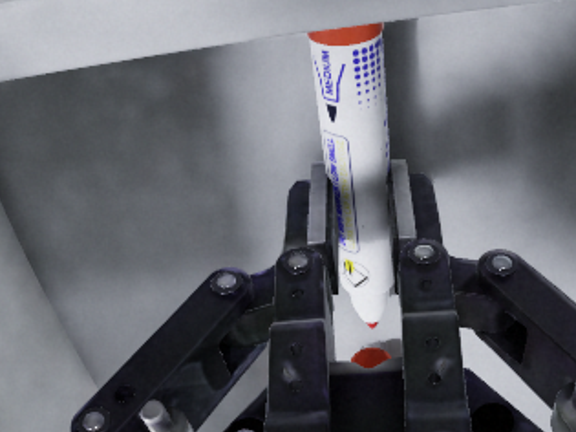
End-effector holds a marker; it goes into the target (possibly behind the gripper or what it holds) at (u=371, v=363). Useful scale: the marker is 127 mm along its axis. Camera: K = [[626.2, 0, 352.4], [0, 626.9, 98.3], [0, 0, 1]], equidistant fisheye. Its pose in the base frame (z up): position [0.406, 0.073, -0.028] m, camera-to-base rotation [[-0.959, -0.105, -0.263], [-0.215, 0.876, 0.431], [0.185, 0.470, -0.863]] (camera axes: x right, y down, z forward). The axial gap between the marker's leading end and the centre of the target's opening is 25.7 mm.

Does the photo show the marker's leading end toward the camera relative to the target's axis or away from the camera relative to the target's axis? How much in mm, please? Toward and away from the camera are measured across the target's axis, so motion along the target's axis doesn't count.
2.5 mm toward
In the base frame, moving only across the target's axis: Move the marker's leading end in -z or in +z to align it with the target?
-z
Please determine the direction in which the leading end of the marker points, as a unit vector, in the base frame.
[-0.30, 0.95, -0.01]
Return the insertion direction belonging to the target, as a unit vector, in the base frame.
[-0.29, 0.96, 0.00]
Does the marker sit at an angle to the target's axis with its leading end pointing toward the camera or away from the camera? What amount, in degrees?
1 degree away
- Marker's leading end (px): [372, 328]
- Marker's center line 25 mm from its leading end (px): [368, 283]
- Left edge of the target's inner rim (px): [352, 364]
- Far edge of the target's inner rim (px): [370, 349]
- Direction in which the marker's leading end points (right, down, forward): [0.08, 0.86, 0.50]
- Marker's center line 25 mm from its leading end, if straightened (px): [369, 282]
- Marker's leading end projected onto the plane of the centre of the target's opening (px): [376, 367]
